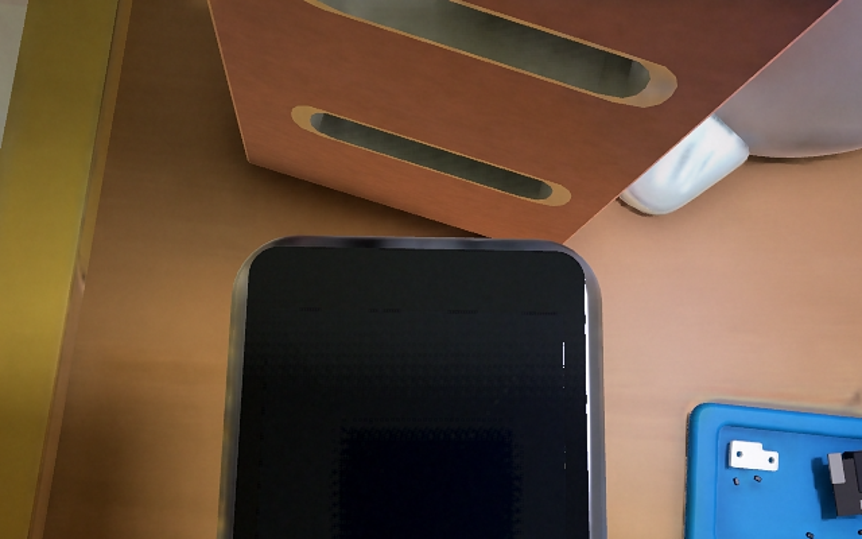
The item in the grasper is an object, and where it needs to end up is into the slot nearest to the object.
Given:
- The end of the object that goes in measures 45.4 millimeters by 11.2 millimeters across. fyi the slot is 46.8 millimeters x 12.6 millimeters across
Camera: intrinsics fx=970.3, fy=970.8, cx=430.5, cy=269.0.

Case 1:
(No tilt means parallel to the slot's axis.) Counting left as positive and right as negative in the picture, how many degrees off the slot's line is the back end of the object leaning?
-15°
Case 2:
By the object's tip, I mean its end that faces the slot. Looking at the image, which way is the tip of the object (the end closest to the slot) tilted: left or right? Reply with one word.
left
